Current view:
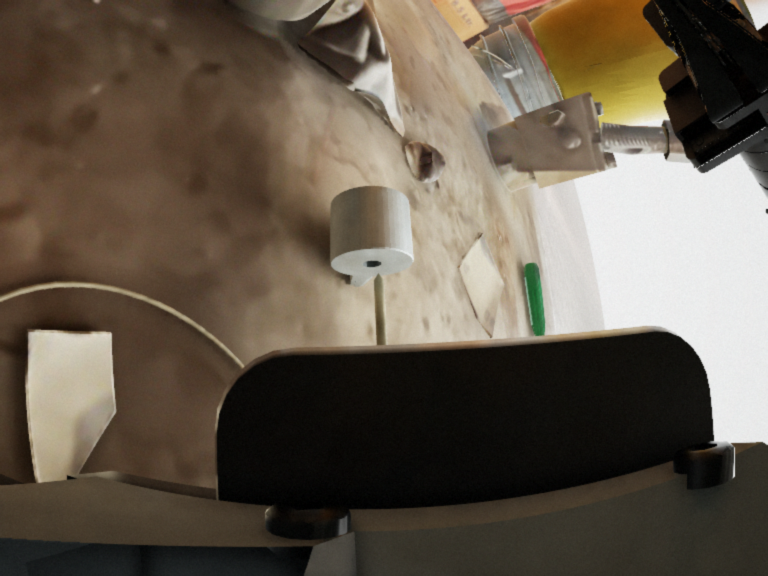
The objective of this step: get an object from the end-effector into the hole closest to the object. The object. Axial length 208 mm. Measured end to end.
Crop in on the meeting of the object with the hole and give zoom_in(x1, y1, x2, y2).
zoom_in(330, 230, 430, 330)
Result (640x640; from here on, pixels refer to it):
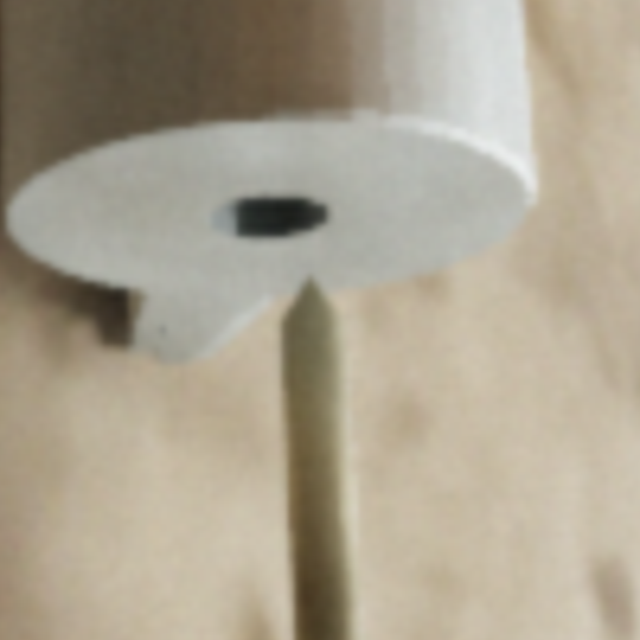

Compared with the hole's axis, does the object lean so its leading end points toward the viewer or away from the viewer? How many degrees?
Away, 1°

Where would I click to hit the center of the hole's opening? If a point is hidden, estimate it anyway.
(268, 217)

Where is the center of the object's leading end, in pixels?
(310, 274)

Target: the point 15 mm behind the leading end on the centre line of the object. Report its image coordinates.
(322, 525)

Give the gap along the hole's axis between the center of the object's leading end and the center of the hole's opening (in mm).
3.6 mm

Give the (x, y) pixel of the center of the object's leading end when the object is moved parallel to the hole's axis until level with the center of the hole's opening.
(308, 216)
